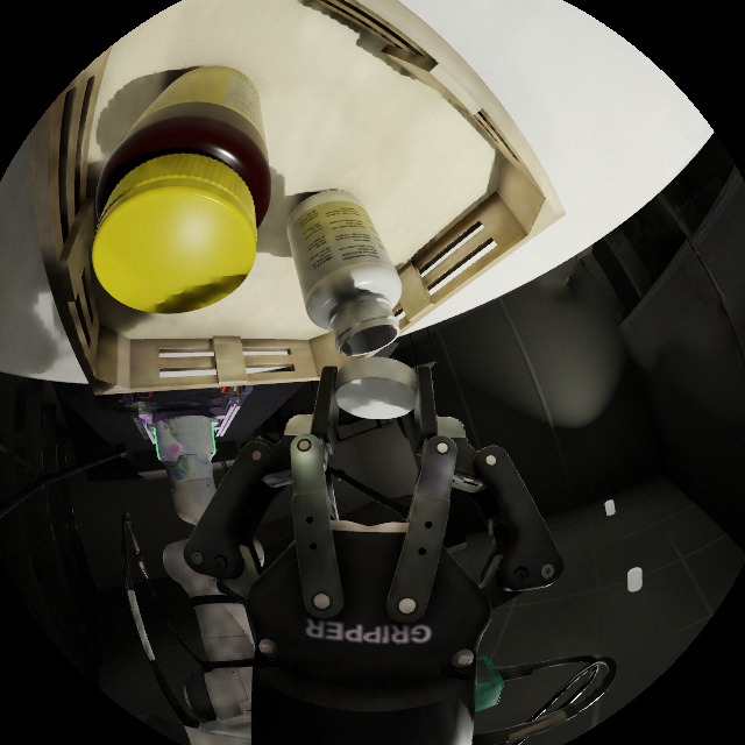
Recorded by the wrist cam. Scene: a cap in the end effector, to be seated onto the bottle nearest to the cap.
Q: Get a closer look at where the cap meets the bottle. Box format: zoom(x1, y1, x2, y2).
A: zoom(280, 290, 420, 430)
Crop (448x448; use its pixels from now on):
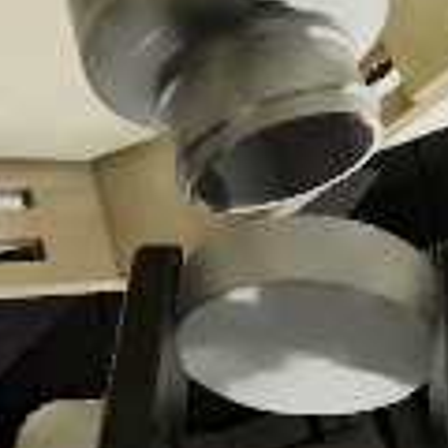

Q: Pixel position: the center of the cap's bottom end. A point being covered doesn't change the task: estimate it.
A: (309, 295)

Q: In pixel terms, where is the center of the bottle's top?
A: (286, 166)

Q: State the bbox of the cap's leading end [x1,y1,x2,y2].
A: [179, 213, 440, 359]

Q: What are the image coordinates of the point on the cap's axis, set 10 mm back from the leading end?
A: (306, 351)

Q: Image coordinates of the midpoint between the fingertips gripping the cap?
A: (308, 275)

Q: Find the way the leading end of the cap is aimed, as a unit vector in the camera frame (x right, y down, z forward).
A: [0.06, -0.82, 0.57]

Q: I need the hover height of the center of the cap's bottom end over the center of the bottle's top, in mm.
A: 23.8 mm

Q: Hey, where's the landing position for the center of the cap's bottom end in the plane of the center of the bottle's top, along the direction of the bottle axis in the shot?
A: (262, 160)

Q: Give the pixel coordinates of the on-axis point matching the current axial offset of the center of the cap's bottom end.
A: (332, 296)

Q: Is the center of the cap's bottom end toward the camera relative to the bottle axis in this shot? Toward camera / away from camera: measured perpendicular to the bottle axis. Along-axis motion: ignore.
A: yes

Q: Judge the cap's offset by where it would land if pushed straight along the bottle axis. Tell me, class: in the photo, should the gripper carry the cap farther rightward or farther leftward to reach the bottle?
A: It should carry it farther rightward.

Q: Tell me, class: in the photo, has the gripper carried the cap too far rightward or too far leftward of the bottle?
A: It has carried it too far leftward.

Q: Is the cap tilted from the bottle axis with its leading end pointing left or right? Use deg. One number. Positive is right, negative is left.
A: 18

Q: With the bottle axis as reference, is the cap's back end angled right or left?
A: left

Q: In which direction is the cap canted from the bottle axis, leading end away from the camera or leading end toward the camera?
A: away

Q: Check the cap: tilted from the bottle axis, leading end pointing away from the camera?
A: yes

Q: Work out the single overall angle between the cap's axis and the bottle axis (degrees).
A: 28 degrees
